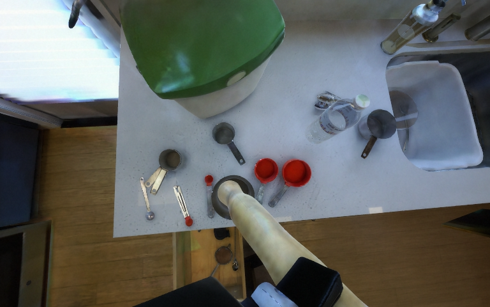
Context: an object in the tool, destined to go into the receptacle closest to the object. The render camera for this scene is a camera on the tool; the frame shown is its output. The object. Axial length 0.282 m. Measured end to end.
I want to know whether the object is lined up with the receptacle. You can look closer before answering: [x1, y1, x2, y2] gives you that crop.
[180, 150, 280, 250]
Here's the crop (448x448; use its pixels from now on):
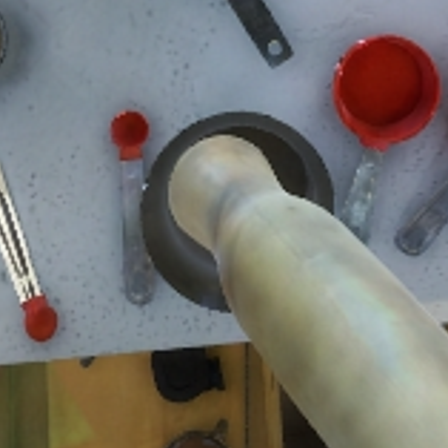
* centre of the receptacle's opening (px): (238, 210)
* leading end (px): (220, 188)
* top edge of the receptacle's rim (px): (239, 113)
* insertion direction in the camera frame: [-0.05, 0.15, 0.99]
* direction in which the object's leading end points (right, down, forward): [-0.29, -0.02, 0.96]
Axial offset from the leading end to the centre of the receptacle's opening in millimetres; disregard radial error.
Can't tell exactly when looking along the axis: probably 0 to 30 mm. A side view would help.
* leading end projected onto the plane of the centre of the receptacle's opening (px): (221, 186)
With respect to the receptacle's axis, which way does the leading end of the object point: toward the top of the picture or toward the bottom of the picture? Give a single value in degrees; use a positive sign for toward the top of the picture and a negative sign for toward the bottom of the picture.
9.6
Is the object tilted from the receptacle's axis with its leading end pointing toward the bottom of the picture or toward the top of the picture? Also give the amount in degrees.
9.6 degrees up
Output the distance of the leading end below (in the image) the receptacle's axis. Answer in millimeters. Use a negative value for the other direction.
-9.6
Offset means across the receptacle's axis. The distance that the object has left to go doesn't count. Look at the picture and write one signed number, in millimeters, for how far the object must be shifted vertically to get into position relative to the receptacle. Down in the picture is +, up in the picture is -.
+9.6 mm
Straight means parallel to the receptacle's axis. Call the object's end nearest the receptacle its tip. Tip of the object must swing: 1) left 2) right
2
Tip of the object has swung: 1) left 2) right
1
